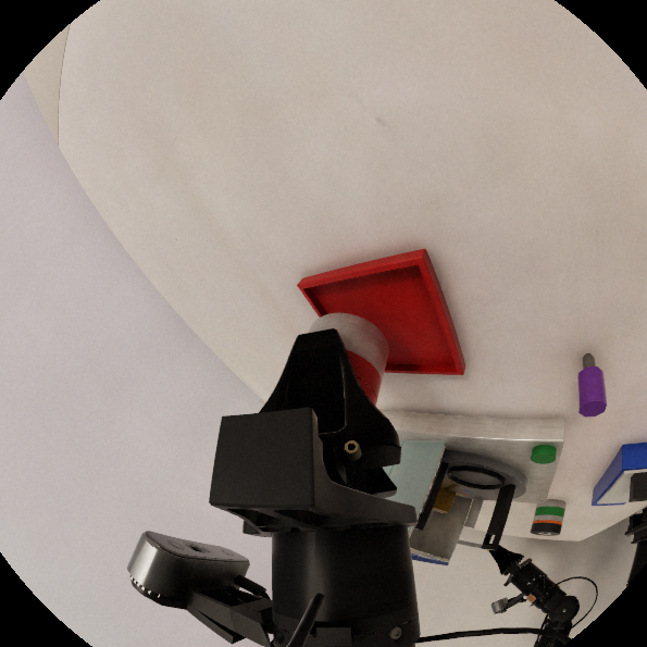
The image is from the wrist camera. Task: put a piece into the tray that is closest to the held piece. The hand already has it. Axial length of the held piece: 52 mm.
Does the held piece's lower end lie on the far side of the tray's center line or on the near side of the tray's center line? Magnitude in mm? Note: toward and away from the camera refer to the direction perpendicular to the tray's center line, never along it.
8.0 mm to the far side
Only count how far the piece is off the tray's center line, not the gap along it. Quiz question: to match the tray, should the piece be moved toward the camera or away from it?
Toward it
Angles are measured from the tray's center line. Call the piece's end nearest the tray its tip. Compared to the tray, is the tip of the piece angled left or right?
Left.
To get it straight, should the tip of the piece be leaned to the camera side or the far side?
Lean it 5° to the camera side.
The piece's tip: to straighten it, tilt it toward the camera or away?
Toward, by 5°.
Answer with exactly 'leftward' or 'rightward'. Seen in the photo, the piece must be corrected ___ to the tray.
rightward
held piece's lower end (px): (349, 341)
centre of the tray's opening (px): (381, 330)
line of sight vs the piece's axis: 52°
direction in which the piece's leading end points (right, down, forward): [0.31, -0.70, 0.64]
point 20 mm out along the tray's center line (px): (369, 353)
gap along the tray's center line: 13.9 mm
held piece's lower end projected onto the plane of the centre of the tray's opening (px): (357, 326)
